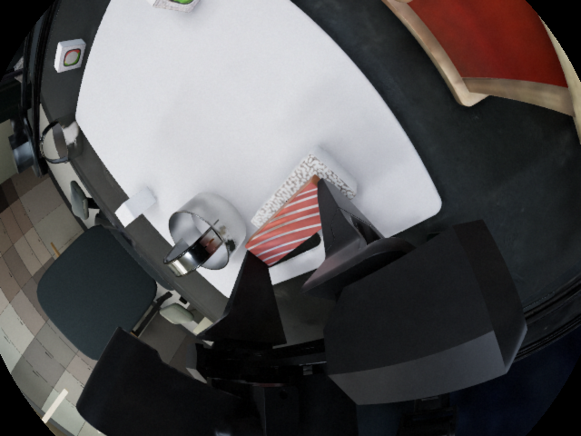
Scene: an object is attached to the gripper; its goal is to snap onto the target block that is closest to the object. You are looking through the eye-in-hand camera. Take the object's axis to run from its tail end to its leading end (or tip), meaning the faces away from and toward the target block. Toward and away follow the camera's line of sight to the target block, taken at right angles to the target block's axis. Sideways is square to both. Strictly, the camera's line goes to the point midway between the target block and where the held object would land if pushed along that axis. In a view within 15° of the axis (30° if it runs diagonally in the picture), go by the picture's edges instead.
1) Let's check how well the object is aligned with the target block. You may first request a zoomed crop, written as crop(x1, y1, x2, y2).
crop(190, 120, 380, 310)
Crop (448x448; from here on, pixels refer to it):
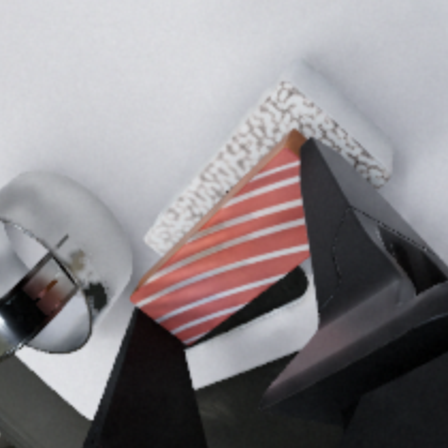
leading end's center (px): (239, 240)
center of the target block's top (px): (254, 212)
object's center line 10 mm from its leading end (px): (229, 262)
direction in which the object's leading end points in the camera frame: [0.26, -0.57, 0.78]
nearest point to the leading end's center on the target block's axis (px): (251, 216)
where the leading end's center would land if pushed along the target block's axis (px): (241, 235)
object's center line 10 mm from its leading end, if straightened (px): (228, 261)
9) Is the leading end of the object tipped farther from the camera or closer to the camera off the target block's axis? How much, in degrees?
closer, 1°
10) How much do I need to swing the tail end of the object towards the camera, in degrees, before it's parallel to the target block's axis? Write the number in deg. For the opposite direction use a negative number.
1
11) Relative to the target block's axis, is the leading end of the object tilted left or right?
left
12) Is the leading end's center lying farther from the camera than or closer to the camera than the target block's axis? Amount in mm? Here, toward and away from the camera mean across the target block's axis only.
farther, 9 mm
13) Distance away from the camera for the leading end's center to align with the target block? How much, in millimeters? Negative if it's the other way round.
-9
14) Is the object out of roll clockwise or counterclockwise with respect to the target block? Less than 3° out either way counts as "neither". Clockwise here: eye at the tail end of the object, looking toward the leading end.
neither
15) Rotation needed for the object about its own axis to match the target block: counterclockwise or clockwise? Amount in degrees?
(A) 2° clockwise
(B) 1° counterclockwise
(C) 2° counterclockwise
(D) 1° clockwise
C
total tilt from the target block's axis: 2°
